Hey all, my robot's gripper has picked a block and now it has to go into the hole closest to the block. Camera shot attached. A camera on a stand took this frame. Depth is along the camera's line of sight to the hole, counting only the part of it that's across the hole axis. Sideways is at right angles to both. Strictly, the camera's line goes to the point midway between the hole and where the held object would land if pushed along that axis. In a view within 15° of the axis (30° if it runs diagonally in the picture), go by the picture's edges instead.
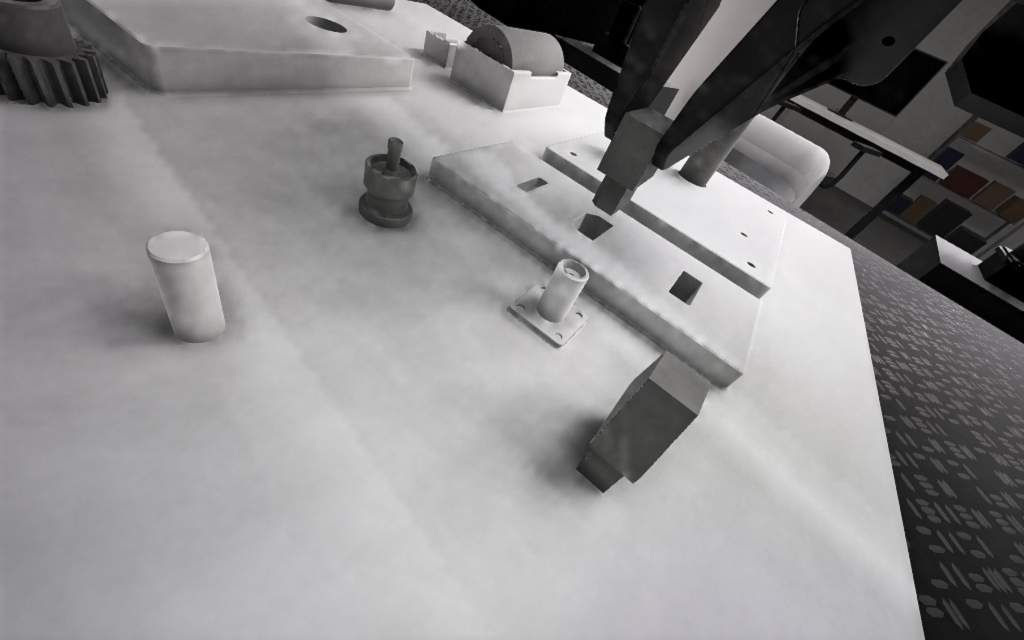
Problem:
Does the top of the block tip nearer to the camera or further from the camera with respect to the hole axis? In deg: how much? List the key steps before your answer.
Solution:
If it were straight, the block would be seen about 69° from end-on
It's seen about 68° from end-on
Its top leans 69 - 68 = 1° nearer to the camera, so its lower end points further from the camera
=> 1° nearer
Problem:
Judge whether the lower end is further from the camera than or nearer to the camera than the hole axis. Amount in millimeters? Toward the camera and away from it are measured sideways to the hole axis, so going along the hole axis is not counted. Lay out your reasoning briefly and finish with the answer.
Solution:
Lower end at x=609, y=202, hole at x=592, y=224
Gap along the axis ≈ 11.6 mm
Pushed straight in, it lands at x=593, y=232
Its miss has a component of 6.3 px nearer to the camera
Scale that way ≈ 1.28 px/mm
Offset = 6.3 / 1.28 = 4.9 mm
=> 4.9 mm nearer
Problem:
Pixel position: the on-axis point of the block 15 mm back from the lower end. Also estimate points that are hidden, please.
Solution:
x=634, y=158
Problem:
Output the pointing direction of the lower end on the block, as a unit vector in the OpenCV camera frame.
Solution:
[-0.32, 0.67, 0.67]
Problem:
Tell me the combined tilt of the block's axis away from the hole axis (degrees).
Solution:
1
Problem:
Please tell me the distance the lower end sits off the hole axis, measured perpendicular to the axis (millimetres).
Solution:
5.2
